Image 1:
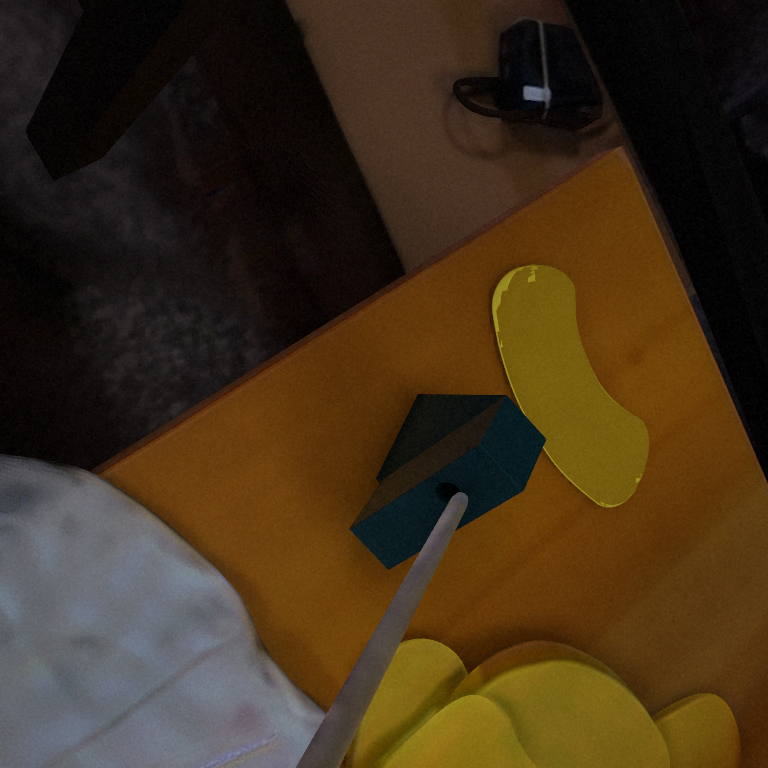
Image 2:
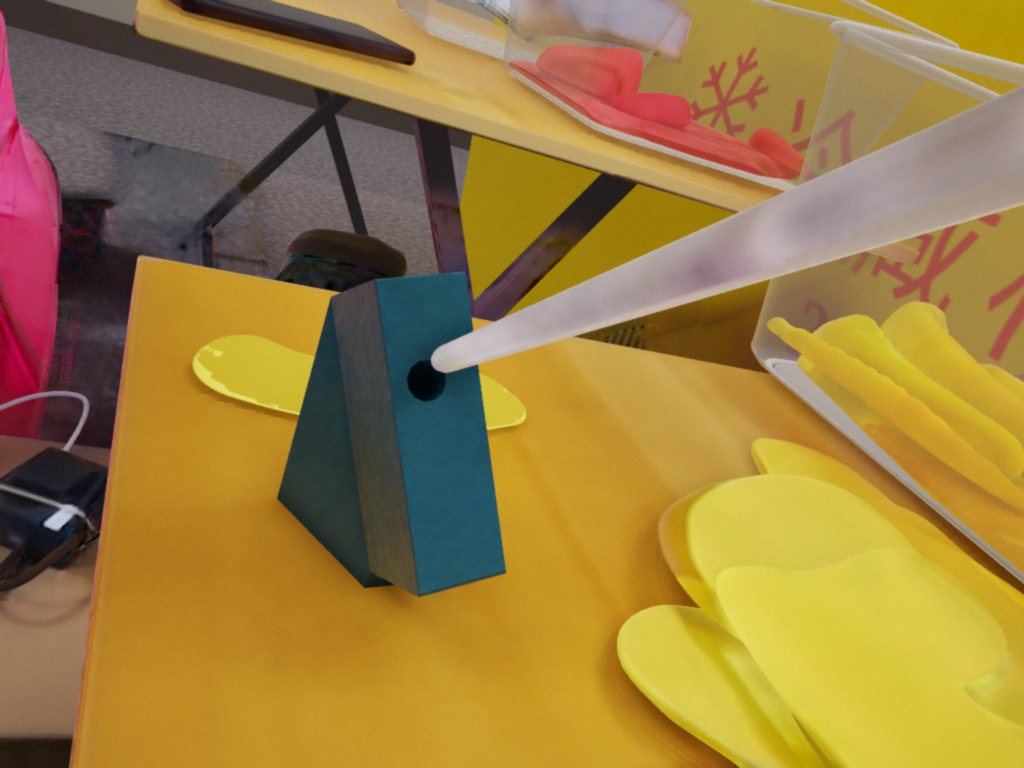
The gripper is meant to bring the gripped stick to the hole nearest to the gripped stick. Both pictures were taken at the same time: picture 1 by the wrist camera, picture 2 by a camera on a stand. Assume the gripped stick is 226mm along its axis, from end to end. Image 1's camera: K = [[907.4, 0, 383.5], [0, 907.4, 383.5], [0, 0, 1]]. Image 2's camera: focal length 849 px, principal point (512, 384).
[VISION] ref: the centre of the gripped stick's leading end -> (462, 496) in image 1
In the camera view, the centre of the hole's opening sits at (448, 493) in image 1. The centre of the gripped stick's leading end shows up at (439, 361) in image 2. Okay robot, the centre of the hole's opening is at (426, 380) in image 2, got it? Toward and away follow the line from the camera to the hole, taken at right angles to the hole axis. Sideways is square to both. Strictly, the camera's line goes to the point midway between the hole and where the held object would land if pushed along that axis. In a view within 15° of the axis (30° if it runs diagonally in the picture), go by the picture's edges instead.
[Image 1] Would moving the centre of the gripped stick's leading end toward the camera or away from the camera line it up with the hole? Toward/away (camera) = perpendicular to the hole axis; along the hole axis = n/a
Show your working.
Image 1: leading end at (462, 496), hole at (448, 493)
Image 2: leading end at (439, 361), hole at (426, 380)
Let g be the gap along the axis, d the offset away from image 1's camera, and s the offset to the right in image 1
s ≈ 3.8 mm
In image 1 it looks -1.1 mm out along the axis: 0.65 g + 0.76 d - 0.01 s = -1.1
In image 2 it looks -3.3 mm across the axis (down is positive): 0.89 d - 0.46 s = -3.3
Solving: g = 0.4 mm, d = -1.7 mm
Answer: Away
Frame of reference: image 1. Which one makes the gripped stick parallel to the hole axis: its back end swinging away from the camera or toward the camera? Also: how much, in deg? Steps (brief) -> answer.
If it were straight, the gripped stick would be seen about 40° from end-on
It's seen about 35° from end-on
Its back end leans 40 - 35 = 5° toward the camera, so its leading end points away from the camera
Answer: 5° away
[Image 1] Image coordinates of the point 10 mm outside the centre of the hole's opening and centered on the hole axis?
(437, 514)
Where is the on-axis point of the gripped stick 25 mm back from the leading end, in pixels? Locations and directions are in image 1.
(435, 545)
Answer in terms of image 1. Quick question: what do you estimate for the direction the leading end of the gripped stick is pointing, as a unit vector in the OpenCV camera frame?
[0.34, -0.40, 0.85]
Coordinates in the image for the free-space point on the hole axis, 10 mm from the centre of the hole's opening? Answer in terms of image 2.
(449, 379)
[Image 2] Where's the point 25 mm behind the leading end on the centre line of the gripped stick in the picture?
(495, 340)
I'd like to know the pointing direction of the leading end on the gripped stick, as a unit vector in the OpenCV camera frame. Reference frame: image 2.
[-0.42, 0.10, 0.90]
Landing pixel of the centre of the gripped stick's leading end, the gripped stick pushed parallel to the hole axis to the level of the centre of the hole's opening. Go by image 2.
(438, 361)
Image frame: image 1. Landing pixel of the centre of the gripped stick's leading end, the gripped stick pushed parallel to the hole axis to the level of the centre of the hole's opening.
(462, 495)
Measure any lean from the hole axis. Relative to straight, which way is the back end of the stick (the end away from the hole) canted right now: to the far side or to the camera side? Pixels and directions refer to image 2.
Camera side
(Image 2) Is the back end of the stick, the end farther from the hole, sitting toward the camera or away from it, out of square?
Toward the camera
